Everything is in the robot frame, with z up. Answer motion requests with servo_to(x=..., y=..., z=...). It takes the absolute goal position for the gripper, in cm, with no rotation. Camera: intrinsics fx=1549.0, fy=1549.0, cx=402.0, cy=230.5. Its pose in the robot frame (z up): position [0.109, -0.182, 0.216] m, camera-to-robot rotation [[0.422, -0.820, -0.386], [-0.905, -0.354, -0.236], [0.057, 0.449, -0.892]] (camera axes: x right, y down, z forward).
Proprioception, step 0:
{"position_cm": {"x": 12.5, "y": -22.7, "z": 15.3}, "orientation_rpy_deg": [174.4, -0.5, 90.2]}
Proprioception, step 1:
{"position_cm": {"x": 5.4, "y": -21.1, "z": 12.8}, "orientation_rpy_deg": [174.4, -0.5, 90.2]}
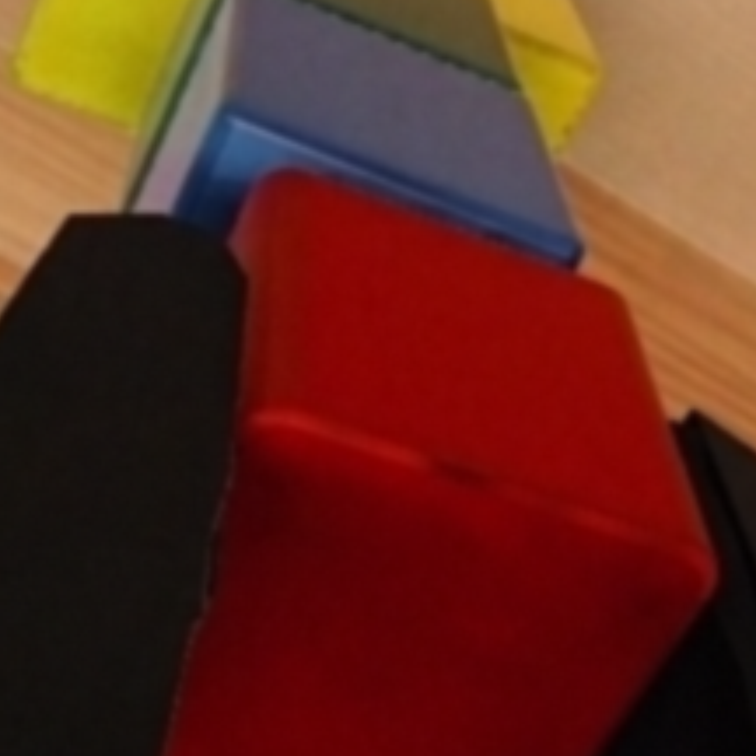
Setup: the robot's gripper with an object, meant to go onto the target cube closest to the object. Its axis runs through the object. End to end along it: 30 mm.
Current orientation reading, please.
[174.4, -0.5, 90.2]

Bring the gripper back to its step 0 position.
servo_to(x=12.5, y=-22.7, z=15.3)

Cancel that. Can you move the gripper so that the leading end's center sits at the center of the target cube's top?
servo_to(x=5.6, y=-20.6, z=12.8)
